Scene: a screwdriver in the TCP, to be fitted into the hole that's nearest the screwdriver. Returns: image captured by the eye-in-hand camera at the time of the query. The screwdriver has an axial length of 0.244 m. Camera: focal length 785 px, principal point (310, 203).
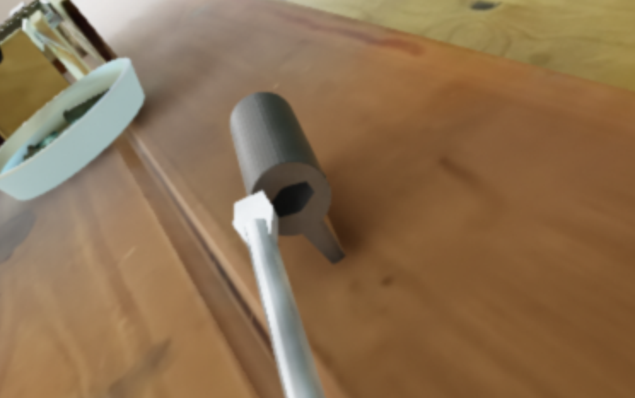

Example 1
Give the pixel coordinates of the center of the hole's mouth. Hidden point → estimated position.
(291, 199)
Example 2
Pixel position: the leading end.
(249, 198)
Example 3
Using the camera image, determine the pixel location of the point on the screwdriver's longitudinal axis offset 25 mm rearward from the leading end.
(263, 249)
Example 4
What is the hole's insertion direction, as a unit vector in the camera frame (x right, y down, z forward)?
[-0.18, -0.42, 0.89]
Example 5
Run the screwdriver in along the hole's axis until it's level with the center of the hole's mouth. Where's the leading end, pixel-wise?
(248, 195)
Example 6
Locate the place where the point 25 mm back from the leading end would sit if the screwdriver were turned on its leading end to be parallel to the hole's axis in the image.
(262, 249)
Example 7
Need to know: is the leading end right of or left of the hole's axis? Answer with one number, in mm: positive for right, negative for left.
-9
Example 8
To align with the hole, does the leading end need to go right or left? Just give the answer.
Right
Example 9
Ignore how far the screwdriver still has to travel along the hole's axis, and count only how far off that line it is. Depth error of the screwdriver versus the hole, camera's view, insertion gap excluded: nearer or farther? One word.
nearer
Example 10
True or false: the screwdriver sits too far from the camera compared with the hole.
False
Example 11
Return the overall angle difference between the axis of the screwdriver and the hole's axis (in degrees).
1°
